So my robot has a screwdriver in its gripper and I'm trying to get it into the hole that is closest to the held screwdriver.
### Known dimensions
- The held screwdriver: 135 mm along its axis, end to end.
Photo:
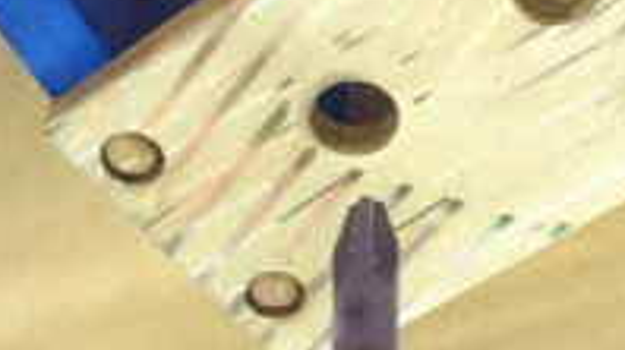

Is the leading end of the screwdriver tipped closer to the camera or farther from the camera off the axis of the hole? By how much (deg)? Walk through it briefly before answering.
If it were straight, the screwdriver would be seen about 36° from end-on
It's seen about 40° from end-on
Its back end leans 40 - 36 = 4° farther from the camera, so its leading end points closer to the camera
Answer: closer, 4 degrees
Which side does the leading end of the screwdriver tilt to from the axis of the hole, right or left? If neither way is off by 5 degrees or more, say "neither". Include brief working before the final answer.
Leading end at (367, 205)
20 mm back along its center line: (365, 293)
If it were straight, that would be at (365, 287)
The difference has a component of 0.6 px right
At about 6.93 px/mm, that's 0.6 / 6.93 = 0.1 mm
Its back end leans asin(0.1 / 20) = 0° that way
Answer: neither
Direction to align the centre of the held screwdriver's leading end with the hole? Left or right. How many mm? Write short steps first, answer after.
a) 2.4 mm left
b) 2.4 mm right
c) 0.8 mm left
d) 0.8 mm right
Leading end at (367, 205), hole at (354, 119)
Gap along the axis ≈ 23.8 mm
Pushed straight in, it lands at (369, 119)
Its miss has a component of 14.7 px right
Scale that way ≈ 6.05 px/mm
Offset = 14.7 / 6.05 = 2.4 mm
Answer: a
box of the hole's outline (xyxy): [310, 81, 399, 155]
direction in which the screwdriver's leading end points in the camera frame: [0.00, -0.67, 0.74]
